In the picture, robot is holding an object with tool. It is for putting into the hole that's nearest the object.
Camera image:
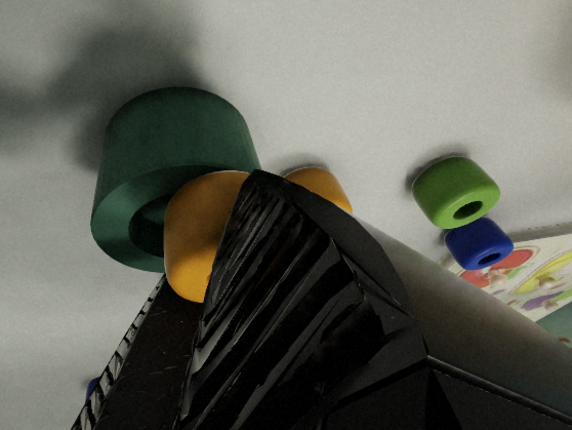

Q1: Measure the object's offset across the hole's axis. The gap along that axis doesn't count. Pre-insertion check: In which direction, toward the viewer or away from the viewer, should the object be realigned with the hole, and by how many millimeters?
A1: Away from the viewer, 7 mm

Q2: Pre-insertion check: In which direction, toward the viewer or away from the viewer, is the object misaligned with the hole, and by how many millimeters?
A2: Toward the viewer, 7 mm

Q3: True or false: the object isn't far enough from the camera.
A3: True

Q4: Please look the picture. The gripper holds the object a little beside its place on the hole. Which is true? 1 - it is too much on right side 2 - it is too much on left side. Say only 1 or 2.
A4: 1

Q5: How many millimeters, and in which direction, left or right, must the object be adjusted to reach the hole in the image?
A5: 9 mm, left
